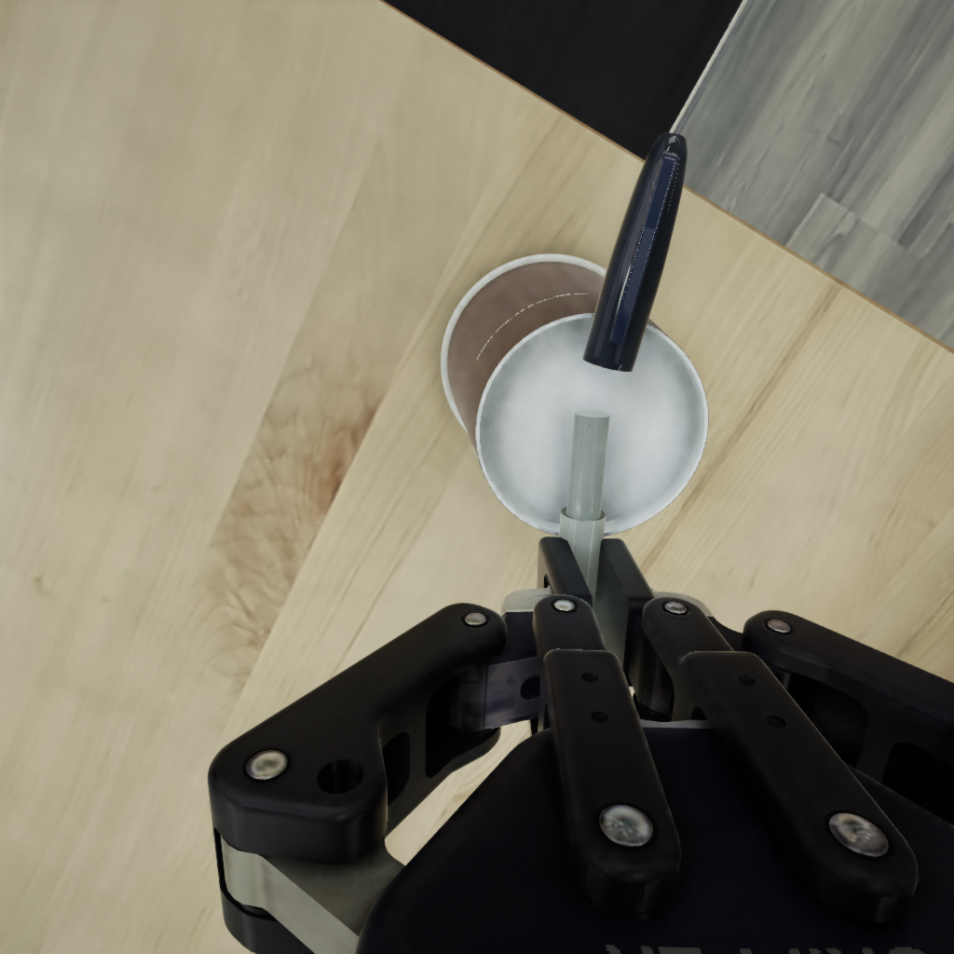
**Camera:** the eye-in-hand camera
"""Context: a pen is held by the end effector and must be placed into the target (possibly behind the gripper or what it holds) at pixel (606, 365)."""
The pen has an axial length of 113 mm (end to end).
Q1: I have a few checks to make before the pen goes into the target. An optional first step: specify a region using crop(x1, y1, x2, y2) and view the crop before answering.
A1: crop(480, 350, 680, 550)
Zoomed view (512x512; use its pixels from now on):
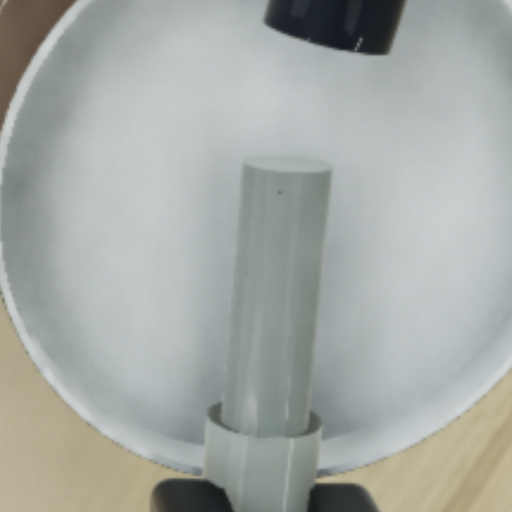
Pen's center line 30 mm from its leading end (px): (261, 447)
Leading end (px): (287, 163)
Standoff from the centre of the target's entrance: 13 mm
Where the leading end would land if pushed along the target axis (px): (324, 35)
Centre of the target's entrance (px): (325, 39)
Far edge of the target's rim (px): (326, 33)

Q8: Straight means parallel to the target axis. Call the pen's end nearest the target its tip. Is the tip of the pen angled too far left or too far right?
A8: Too far left

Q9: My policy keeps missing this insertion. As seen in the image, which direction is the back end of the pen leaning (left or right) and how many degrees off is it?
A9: Right, 10.8 degrees
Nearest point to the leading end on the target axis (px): (287, 168)

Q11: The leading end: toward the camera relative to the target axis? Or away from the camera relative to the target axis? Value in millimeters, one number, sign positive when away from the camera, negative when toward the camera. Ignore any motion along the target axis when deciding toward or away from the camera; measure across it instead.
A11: +3
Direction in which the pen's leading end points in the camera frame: [0.04, -0.96, -0.29]
